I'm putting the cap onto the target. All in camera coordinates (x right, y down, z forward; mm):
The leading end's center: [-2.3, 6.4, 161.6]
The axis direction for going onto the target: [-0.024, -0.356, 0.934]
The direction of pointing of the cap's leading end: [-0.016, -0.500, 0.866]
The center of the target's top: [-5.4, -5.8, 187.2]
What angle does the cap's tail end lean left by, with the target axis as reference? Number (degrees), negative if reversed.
0.5
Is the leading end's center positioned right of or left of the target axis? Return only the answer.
Right
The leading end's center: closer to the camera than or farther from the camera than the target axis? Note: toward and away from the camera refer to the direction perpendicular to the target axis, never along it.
Farther
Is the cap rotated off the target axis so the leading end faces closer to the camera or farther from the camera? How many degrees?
9.1° closer
